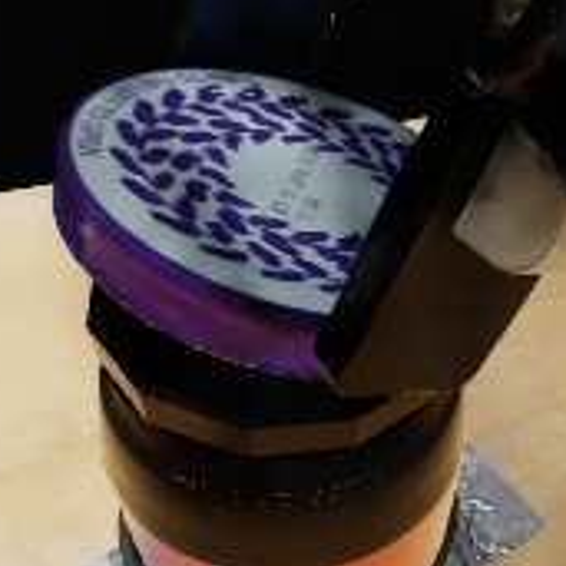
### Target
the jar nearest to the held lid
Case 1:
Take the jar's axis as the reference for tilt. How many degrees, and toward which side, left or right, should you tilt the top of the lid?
13 degrees, left

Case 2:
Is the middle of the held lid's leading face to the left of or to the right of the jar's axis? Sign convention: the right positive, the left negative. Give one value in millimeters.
2.8

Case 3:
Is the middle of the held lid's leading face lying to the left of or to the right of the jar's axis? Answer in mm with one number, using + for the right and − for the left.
2.8

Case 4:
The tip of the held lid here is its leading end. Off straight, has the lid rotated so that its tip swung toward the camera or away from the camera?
Toward the camera

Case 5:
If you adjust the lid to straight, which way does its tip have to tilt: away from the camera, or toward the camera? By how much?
Away from the camera, 5 degrees

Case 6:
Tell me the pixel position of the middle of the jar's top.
(286, 282)

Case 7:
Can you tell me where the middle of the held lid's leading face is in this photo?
(301, 230)

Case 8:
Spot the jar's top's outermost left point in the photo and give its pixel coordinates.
(85, 284)

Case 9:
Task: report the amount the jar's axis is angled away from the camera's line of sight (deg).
47

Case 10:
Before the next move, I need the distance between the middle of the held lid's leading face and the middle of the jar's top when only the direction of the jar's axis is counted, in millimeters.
10.0

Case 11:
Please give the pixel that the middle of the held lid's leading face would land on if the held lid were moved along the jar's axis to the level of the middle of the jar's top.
(303, 278)
